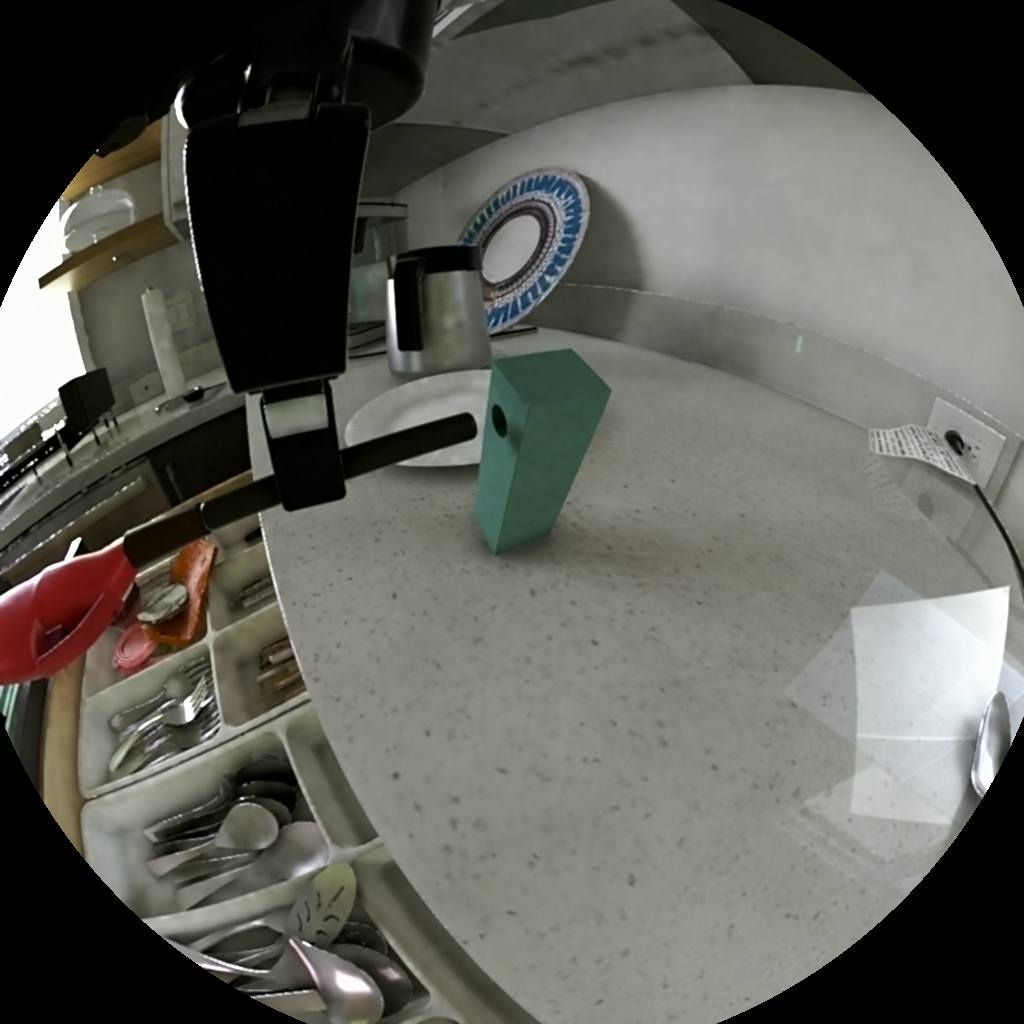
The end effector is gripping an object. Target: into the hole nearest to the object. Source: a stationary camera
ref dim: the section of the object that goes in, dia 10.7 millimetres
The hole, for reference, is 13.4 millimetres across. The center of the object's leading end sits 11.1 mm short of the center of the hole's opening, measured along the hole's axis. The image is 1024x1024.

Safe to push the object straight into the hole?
No. Move the object 1.1 mm down in the image and 2.1 mm away from the camera. Then guide it straight in.
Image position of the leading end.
x=473, y=424
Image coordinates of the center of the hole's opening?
x=499, y=421
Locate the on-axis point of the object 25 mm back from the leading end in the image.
x=408, y=443
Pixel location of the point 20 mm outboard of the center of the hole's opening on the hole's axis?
x=449, y=434
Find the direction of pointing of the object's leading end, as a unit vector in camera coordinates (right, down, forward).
[0.87, -0.33, 0.37]
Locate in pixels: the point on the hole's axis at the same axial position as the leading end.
x=472, y=428
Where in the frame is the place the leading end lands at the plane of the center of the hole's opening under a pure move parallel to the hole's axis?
x=500, y=417
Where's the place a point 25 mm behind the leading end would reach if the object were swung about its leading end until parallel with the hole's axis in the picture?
x=407, y=442
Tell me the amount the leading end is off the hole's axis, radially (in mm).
2.3 mm
